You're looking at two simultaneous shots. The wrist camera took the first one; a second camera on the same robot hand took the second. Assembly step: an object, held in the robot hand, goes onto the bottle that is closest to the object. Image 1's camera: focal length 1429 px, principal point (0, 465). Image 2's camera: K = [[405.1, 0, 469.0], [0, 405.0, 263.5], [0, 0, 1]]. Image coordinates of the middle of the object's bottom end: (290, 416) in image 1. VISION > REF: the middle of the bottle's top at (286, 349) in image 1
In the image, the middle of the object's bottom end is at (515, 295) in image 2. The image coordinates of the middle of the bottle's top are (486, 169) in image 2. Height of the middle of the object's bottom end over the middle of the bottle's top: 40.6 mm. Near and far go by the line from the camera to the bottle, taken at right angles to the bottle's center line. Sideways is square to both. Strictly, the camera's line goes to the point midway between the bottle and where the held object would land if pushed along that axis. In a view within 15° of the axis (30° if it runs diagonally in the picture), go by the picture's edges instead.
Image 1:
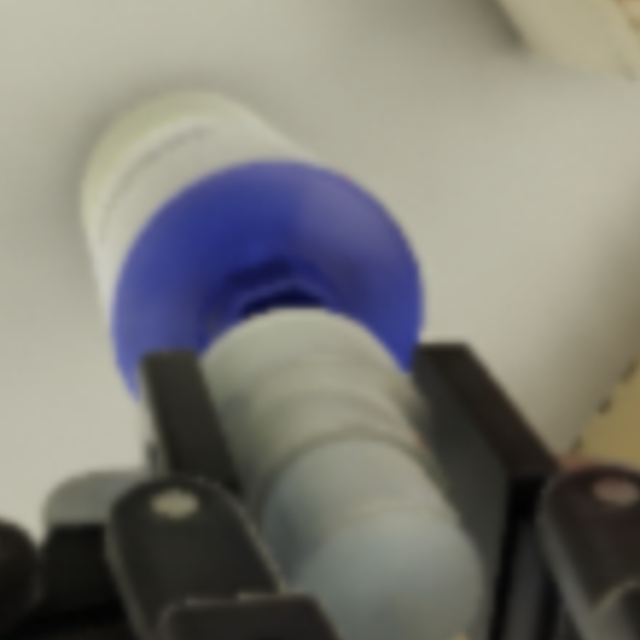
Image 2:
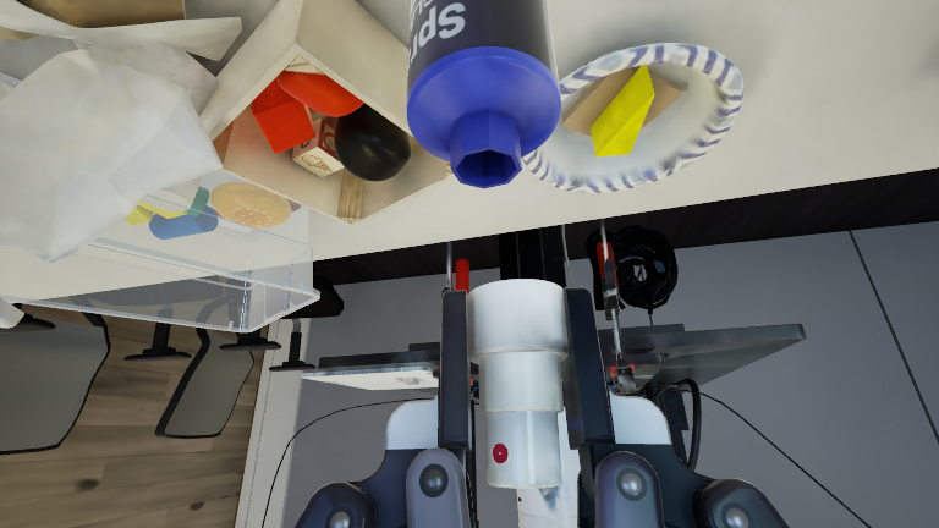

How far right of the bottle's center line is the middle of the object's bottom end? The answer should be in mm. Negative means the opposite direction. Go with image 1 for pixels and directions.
-4.1

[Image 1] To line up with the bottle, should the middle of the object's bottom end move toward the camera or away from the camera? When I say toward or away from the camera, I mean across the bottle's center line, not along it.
away

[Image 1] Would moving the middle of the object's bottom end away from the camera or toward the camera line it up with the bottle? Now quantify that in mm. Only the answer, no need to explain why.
away, 6.1 mm

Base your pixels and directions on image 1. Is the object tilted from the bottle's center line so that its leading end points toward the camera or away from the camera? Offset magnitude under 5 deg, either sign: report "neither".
neither
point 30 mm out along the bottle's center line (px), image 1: (326, 412)
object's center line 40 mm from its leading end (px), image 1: (365, 554)
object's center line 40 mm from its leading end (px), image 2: (525, 452)
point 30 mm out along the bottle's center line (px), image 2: (490, 257)
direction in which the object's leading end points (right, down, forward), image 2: [-0.01, -0.92, 0.40]
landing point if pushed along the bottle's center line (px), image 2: (507, 174)
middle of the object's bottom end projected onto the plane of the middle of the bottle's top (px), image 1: (242, 330)
